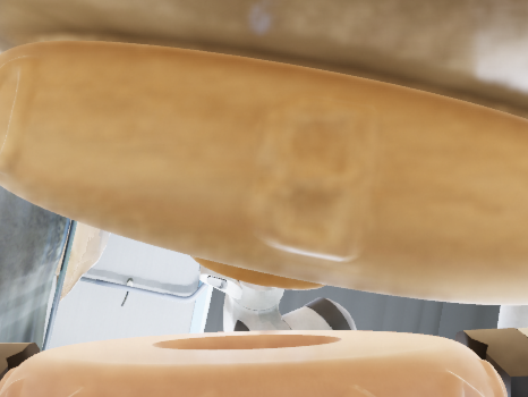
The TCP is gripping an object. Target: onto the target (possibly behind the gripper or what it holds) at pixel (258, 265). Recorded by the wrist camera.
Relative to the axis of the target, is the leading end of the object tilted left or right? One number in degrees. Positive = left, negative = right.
13
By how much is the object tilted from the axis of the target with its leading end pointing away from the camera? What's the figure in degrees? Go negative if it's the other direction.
19
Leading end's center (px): [246, 340]
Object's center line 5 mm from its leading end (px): [247, 373]
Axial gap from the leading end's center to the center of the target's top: 13.0 mm
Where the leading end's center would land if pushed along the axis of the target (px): [260, 265]
